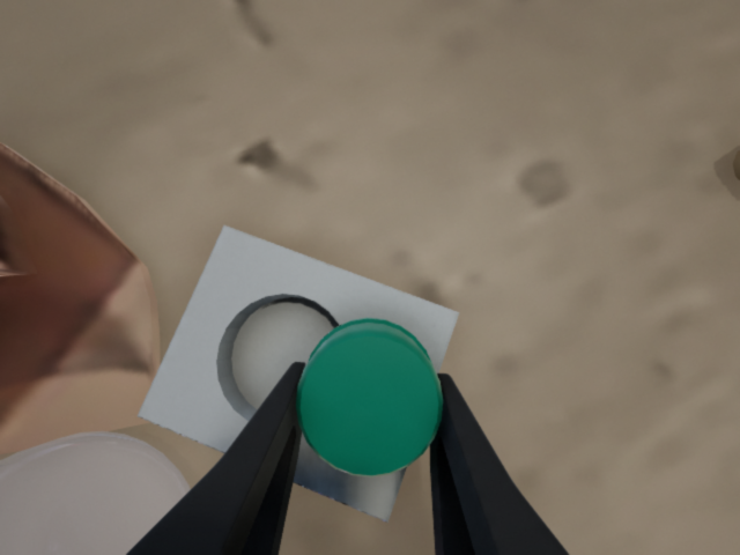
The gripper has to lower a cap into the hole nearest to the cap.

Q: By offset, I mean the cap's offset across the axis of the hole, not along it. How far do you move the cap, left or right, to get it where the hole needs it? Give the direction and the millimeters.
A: 27.7 mm left
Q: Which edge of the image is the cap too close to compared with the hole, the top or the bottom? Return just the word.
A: bottom
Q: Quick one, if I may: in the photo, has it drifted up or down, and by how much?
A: Down, 5.5 mm
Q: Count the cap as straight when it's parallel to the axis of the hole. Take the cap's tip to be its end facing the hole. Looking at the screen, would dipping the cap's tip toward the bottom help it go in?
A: Yes
